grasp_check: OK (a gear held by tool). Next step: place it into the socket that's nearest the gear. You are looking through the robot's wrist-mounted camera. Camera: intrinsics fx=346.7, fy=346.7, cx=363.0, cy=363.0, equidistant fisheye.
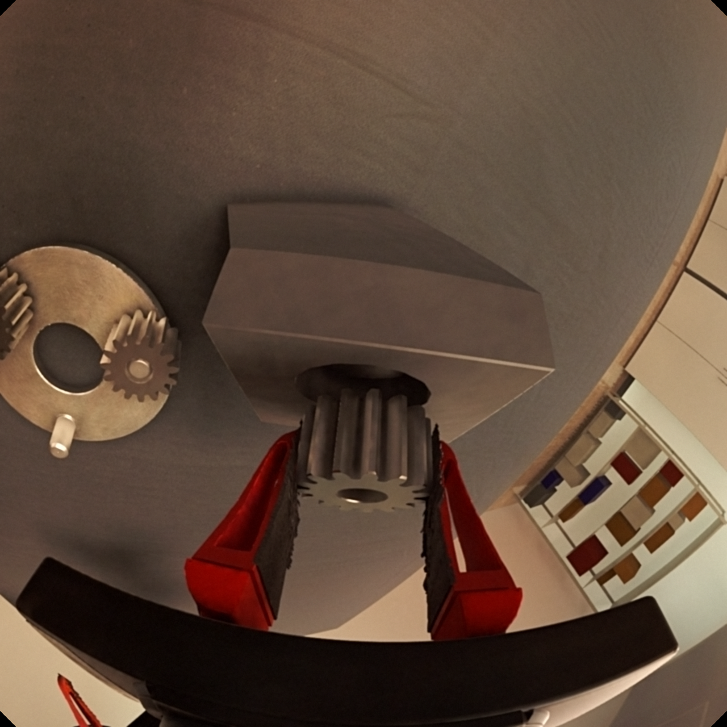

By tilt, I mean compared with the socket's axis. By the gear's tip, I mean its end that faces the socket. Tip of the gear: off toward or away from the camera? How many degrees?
Away, 13°
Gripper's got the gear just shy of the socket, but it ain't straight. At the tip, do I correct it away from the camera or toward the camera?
Toward
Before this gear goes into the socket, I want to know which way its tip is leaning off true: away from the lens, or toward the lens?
Away from the lens
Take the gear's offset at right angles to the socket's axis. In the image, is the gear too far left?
No
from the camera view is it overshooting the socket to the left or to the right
to the right
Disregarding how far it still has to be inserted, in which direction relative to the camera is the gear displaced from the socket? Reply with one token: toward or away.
away
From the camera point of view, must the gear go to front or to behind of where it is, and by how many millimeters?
To front, 3.1 mm
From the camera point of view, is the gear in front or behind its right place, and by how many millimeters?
Behind, 3.1 mm
